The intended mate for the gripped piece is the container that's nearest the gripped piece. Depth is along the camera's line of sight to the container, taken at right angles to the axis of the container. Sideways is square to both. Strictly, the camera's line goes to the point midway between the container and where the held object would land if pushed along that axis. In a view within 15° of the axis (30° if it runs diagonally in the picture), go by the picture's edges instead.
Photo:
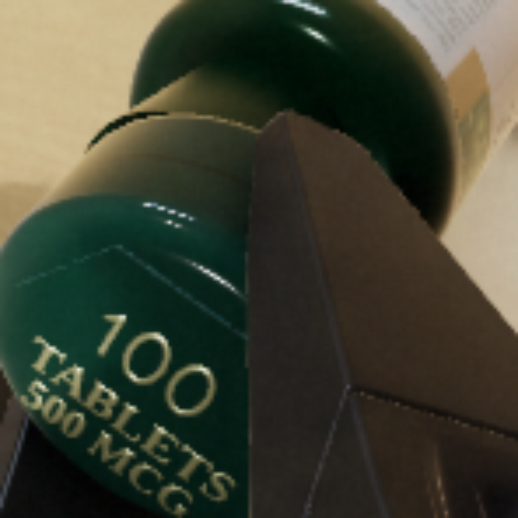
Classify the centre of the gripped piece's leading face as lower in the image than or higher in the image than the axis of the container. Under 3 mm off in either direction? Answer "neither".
Lower

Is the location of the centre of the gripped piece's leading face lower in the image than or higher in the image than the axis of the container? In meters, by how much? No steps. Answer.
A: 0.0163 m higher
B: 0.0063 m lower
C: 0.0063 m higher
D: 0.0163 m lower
B

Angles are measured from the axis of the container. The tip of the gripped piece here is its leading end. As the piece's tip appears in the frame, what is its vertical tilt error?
Tip tilted up

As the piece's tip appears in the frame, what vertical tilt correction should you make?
Tip tilted down

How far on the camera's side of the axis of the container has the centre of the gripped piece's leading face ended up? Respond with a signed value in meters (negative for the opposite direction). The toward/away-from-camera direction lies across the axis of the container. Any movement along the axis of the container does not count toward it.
0.0060
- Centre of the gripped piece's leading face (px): (221, 266)
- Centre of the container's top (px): (177, 232)
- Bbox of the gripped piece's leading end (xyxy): [67, 110, 397, 406]
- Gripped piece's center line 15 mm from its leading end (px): (166, 363)
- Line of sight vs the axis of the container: 45°
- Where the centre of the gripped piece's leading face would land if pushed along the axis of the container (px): (240, 248)
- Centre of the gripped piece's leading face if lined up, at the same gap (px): (158, 249)
